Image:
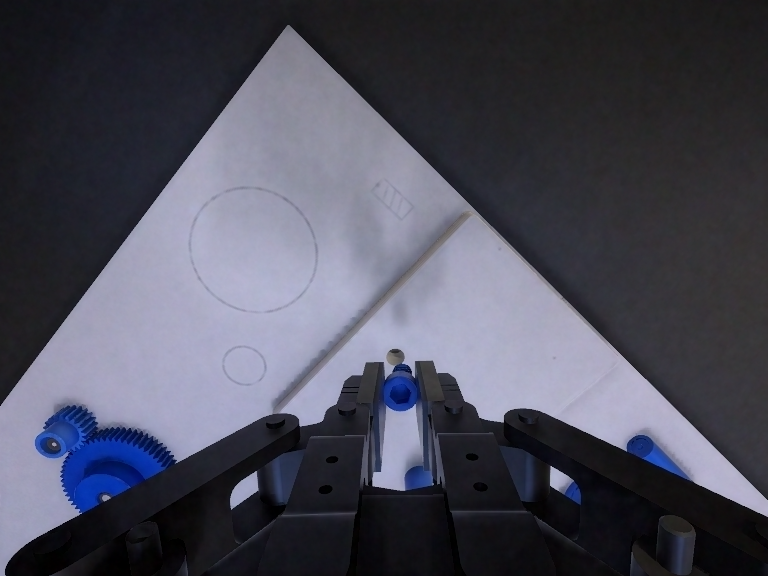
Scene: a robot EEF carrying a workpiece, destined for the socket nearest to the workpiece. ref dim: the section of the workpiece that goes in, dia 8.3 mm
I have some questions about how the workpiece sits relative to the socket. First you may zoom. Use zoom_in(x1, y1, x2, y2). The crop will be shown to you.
zoom_in(320, 300, 450, 430)
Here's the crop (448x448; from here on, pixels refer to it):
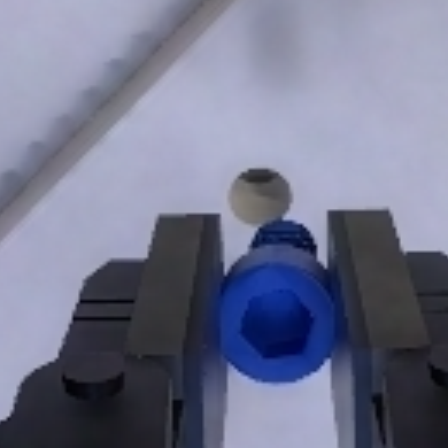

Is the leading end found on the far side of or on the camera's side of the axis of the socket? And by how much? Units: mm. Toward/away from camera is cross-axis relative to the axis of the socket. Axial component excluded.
camera's side, 5.9 mm

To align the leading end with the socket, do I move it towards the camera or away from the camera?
away

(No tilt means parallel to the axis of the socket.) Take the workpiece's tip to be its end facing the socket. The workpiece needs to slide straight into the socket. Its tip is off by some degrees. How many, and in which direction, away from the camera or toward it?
13 degrees, away from the camera.

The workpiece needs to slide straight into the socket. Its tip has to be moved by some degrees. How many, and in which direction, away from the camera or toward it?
13 degrees, toward the camera.

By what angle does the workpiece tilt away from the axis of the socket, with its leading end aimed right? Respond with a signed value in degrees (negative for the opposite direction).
3

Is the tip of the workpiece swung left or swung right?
It's swung right.

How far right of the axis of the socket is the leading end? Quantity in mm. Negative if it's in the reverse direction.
2.6
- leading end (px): (283, 251)
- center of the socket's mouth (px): (260, 197)
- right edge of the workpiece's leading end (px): (317, 249)
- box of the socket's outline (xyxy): [228, 168, 291, 226]
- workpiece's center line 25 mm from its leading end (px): (276, 316)
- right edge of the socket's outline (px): (291, 195)
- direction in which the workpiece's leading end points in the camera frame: [0.07, -0.07, 0.99]
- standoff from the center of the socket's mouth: 27.5 mm
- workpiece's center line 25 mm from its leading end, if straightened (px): (292, 363)
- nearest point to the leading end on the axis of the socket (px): (265, 295)
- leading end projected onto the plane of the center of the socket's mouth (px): (275, 158)
